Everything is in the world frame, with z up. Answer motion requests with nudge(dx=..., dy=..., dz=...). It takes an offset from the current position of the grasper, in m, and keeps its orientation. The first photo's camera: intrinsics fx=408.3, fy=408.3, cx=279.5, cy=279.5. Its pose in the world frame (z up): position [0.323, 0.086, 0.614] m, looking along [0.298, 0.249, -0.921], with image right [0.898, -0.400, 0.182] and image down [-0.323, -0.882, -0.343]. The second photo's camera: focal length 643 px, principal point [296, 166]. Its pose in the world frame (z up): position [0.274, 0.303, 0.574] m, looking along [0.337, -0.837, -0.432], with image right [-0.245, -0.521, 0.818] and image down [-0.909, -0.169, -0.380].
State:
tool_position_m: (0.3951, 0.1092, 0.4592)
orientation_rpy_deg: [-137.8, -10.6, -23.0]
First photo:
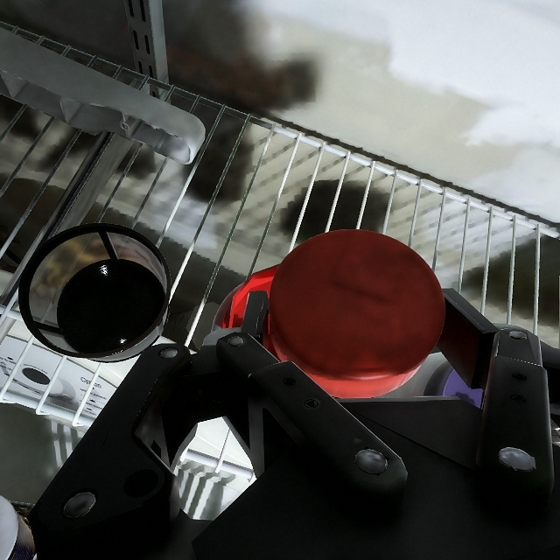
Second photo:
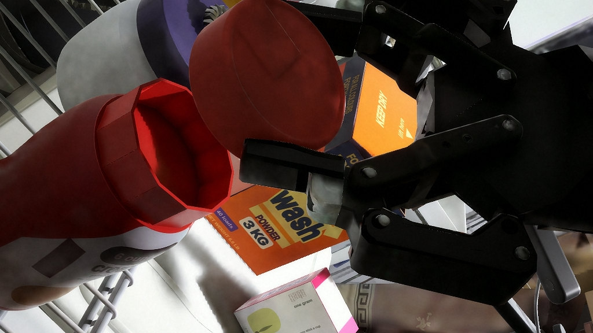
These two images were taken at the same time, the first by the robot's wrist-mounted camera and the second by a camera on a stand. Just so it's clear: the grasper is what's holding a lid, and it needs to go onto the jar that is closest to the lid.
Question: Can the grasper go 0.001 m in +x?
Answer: nudge(dx=0.0010, dy=0.0000, dz=0.0000)
